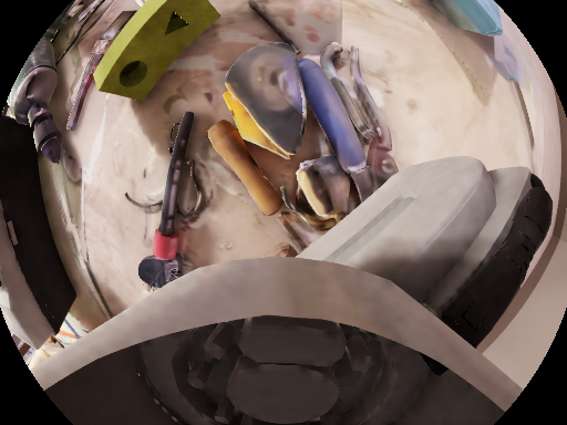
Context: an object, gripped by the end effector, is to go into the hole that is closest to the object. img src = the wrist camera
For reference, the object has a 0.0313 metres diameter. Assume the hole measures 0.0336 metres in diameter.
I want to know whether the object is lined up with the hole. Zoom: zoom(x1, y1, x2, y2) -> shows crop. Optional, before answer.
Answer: zoom(90, 0, 420, 330)
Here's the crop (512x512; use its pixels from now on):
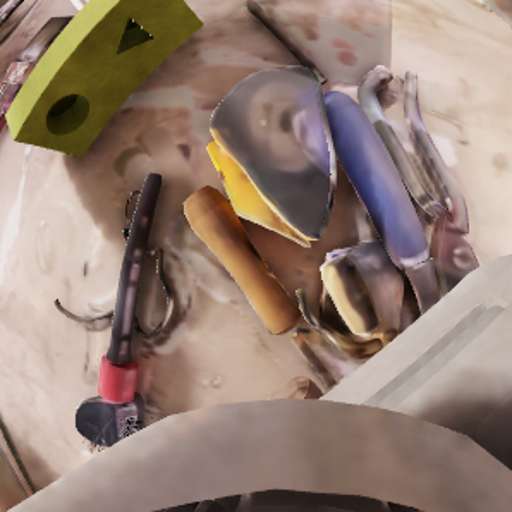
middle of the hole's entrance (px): (67, 115)
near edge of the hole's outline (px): (58, 99)
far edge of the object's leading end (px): (273, 387)
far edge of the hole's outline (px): (76, 129)
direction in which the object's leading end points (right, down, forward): [-0.62, -0.72, -0.32]
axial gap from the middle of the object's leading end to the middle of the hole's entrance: 231.4 mm
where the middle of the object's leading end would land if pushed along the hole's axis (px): (76, 109)
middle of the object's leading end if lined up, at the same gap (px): (270, 404)
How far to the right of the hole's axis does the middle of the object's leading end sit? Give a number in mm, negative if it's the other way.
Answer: 7.0
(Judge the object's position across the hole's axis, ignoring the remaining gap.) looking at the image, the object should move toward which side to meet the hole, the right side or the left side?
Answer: the left side
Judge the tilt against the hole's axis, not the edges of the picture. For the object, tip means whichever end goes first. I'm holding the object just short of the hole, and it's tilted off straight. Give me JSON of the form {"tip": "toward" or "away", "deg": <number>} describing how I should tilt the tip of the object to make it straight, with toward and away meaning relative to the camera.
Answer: {"tip": "away", "deg": 16}
